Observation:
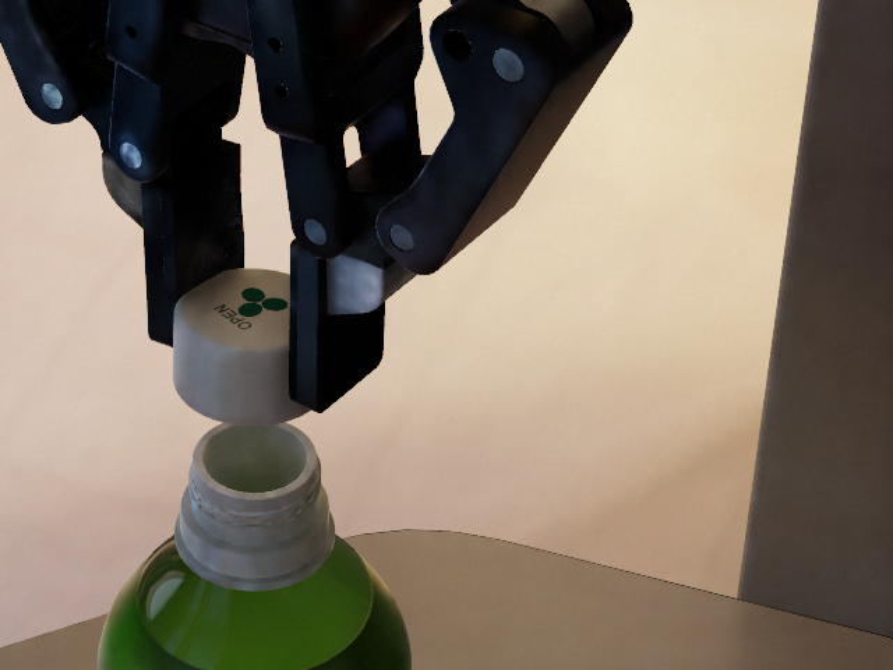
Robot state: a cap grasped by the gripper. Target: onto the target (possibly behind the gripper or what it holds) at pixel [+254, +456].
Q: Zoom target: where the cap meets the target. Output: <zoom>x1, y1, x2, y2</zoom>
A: <zoom>90, 130, 530, 570</zoom>
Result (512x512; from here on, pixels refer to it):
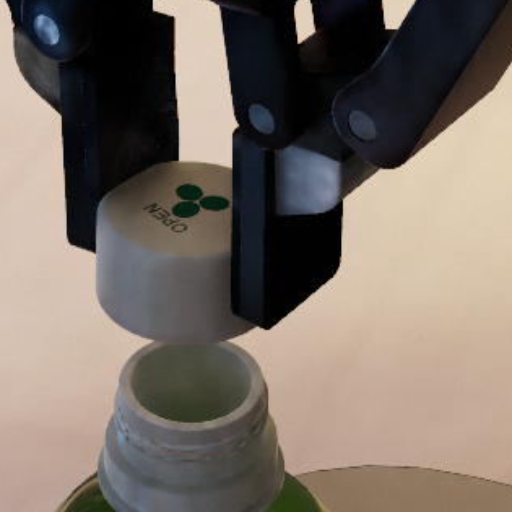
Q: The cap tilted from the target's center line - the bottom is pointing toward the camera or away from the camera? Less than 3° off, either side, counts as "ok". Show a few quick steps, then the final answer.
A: If it were straight, the cap would be seen about 49° from end-on
It's seen about 55° from end-on
Its back end leans 55 - 49 = 6° away from the camera, so its bottom points toward the camera
So: Toward
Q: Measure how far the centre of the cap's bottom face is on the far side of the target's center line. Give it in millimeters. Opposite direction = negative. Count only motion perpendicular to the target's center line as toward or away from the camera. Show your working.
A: Bottom at (187, 295), target at (191, 380)
Gap along the axis ≈ 27.2 mm
Pushed straight on, it lands at (187, 417)
Its miss has a component of 36.1 px toward the camera
Scale that way ≈ 3.97 px/mm
Offset = 36.1 / 3.97 = 9.1 mm
So: -9.1
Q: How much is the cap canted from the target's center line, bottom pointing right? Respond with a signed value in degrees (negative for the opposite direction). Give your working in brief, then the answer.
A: Bottom at (187, 295)
10 mm back along its center line: (188, 245)
If it were straight, that would be at (187, 248)
The difference has a component of 1.3 px right
At about 6.16 px/mm, that's 1.3 / 6.16 = 0.2 mm
Its back end leans asin(0.2 / 10) = 1° that way, so its bottom points left
So: -1
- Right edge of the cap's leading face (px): (278, 296)
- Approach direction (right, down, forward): [-0.04, 0.77, 0.64]
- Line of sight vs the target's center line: 48°
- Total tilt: 6°
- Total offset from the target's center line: 9.1 mm
